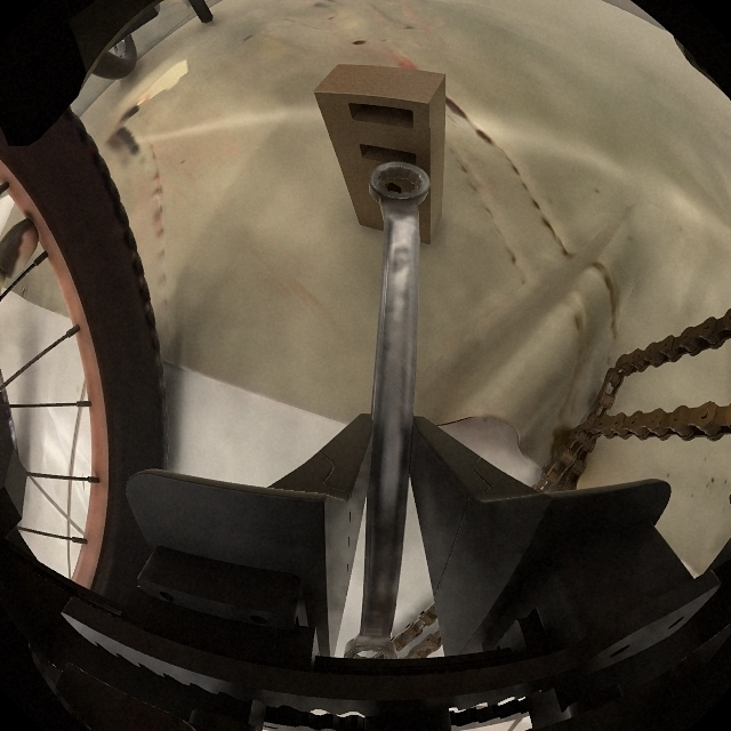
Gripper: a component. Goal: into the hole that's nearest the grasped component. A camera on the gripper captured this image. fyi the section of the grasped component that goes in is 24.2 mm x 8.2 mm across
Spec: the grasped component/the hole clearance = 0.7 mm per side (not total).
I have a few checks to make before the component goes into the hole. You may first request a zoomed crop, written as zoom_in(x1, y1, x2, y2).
zoom_in(270, 130, 550, 410)
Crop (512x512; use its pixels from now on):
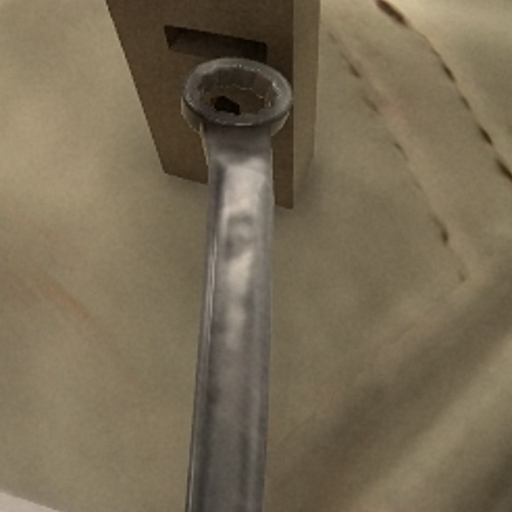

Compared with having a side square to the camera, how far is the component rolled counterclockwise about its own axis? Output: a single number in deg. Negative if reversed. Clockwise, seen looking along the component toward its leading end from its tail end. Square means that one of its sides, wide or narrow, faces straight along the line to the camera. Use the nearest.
-3

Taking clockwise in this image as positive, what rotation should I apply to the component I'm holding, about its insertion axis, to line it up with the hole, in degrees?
-10°

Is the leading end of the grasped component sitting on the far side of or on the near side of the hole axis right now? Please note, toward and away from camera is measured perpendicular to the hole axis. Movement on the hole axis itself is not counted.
Near side
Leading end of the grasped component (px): [236, 66]
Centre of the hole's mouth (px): [215, 46]
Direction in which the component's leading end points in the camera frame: [0.06, -1.00, 0.07]
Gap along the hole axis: 5 mm
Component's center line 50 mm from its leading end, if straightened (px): [146, 246]
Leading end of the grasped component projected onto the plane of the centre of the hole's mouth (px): [243, 52]
